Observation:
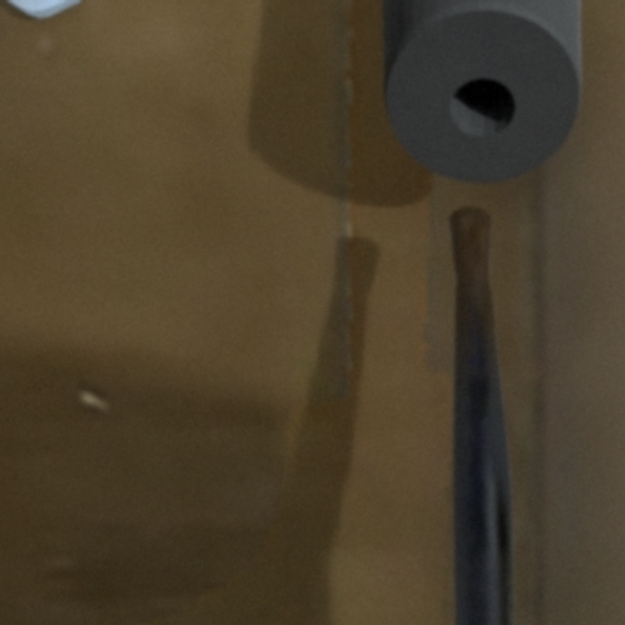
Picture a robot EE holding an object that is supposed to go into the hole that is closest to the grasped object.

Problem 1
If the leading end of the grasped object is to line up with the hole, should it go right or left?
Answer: right
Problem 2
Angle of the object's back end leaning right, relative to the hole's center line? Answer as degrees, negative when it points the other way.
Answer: 1
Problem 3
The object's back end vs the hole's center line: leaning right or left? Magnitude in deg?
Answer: 1° right
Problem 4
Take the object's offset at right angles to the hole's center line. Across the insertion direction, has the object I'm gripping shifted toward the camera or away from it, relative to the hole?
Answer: It has shifted away from the camera.
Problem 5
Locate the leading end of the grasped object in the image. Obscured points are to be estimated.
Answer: [469, 222]
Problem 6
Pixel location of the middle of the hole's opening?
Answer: [482, 108]
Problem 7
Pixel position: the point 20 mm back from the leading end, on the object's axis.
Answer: [474, 394]
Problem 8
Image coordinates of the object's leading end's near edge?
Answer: [469, 206]
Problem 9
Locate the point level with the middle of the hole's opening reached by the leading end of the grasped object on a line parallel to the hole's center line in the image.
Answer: [468, 168]
